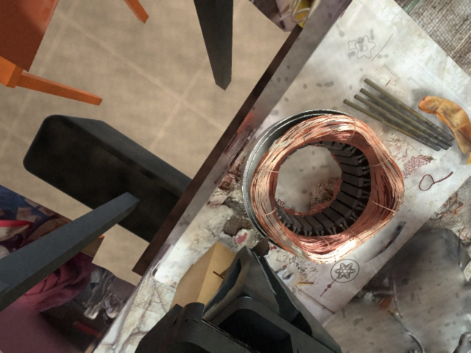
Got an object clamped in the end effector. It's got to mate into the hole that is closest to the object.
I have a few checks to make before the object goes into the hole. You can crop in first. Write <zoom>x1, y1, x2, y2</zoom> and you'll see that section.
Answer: <zoom>180, 220, 280, 320</zoom>
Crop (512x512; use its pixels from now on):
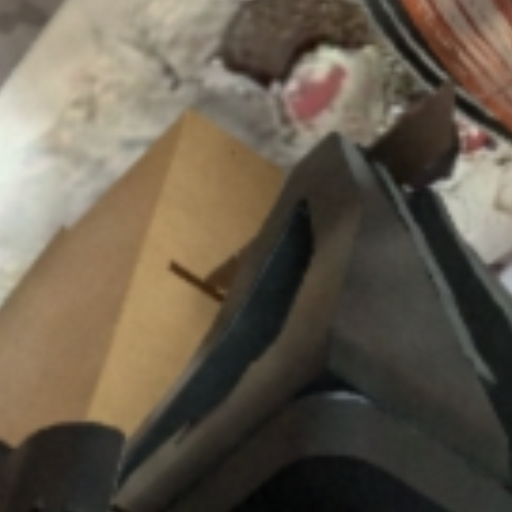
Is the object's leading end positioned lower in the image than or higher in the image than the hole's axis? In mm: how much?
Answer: 5.0 mm lower
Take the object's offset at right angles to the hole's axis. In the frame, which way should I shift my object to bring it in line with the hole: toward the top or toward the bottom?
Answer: top
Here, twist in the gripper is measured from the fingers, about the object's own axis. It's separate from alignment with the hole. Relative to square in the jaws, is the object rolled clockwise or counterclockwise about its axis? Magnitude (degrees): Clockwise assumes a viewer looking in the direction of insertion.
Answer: 10.2 degrees counterclockwise
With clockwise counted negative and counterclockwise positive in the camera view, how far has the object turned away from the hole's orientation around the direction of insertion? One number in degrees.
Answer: +10.7°
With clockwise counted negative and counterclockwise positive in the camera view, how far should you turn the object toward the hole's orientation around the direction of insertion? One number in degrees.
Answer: -10.7°
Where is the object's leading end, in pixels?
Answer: (232, 292)
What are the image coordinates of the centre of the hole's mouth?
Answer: (198, 283)
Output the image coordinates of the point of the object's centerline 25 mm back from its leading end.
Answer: (316, 220)
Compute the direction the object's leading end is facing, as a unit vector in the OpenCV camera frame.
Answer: [-0.58, 0.69, 0.42]
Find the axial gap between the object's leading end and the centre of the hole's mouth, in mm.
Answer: 5.7
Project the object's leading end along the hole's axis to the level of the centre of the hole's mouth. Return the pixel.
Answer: (214, 307)
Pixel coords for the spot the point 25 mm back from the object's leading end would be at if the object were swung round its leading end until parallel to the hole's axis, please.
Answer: (317, 219)
